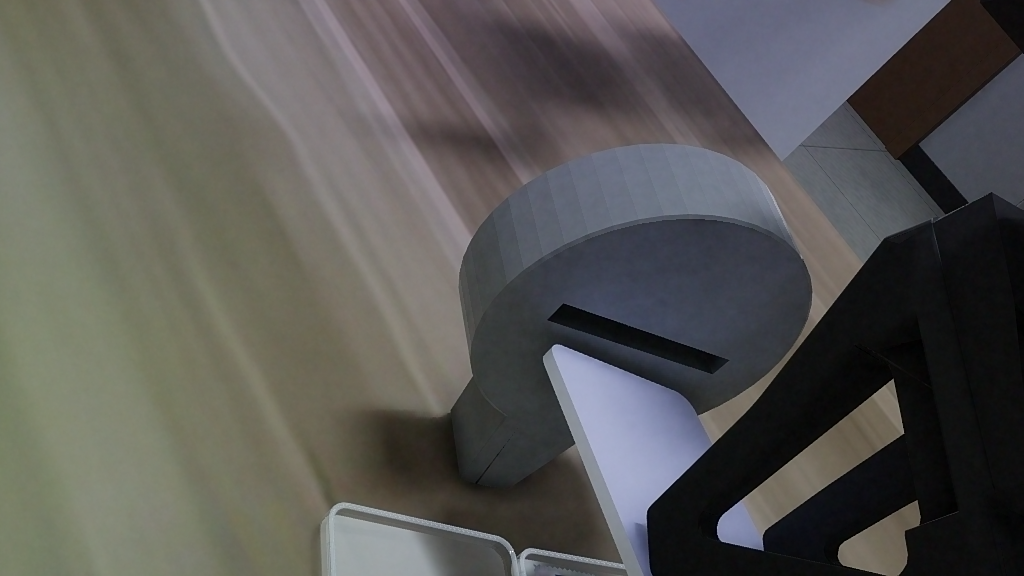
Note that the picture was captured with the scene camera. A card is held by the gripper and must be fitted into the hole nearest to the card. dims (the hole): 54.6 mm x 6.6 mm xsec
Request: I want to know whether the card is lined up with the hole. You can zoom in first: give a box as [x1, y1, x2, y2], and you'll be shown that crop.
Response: [390, 166, 800, 576]
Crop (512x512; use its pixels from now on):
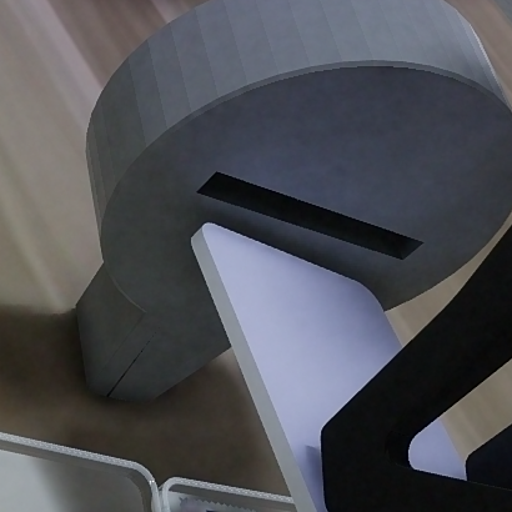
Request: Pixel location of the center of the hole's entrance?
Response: (315, 218)
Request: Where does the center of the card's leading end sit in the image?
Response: (283, 259)
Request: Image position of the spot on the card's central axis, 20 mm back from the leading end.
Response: (319, 336)
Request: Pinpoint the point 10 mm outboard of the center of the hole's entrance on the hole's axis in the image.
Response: (328, 259)
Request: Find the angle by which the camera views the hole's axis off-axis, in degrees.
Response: 54
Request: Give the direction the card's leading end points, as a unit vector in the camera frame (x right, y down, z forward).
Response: [-0.26, -0.67, 0.69]
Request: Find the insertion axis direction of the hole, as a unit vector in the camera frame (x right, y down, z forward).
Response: [-0.16, -0.74, 0.65]
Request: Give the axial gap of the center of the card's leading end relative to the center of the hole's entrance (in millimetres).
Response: 3.6
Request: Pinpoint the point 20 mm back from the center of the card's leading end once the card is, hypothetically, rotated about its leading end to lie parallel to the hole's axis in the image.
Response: (307, 344)
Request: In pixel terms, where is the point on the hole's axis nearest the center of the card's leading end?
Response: (320, 233)
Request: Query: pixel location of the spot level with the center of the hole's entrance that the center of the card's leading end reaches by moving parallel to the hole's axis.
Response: (279, 244)
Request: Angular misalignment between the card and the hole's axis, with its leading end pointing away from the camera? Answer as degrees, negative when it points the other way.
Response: +3
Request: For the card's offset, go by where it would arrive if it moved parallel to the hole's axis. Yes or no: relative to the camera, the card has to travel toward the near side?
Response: Yes
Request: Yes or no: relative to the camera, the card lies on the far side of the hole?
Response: Yes
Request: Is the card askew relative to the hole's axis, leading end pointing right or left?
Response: left
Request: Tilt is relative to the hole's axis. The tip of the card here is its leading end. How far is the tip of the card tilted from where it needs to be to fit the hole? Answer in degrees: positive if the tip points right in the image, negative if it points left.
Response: -7°
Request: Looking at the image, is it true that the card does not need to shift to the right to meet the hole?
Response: No
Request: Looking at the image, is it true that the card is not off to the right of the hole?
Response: Yes
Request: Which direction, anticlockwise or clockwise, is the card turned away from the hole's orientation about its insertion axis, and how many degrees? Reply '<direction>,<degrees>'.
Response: clockwise,6
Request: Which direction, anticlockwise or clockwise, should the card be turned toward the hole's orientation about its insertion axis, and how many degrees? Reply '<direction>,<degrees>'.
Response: anticlockwise,6
